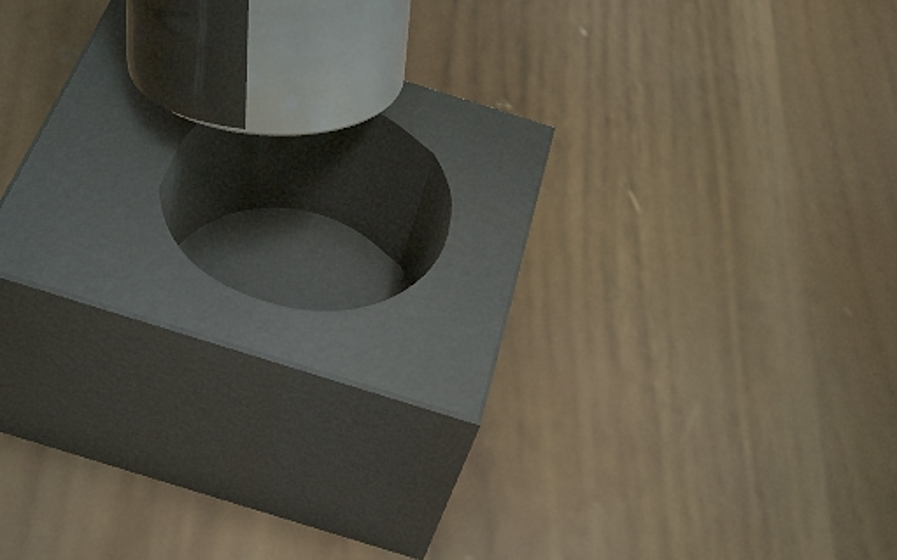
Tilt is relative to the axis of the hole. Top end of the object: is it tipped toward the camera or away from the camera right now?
away
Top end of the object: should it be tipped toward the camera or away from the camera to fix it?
toward
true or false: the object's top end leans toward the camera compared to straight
false
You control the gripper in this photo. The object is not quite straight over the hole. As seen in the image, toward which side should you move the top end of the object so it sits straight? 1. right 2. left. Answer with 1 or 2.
1
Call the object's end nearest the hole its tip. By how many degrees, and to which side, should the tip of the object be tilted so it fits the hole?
7° to the left
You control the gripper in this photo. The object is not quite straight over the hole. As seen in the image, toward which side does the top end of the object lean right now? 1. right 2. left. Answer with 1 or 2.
2
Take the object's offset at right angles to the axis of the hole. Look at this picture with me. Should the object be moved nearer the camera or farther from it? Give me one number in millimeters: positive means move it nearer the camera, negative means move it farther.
+19 mm
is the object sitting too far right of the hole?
no
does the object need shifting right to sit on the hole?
yes
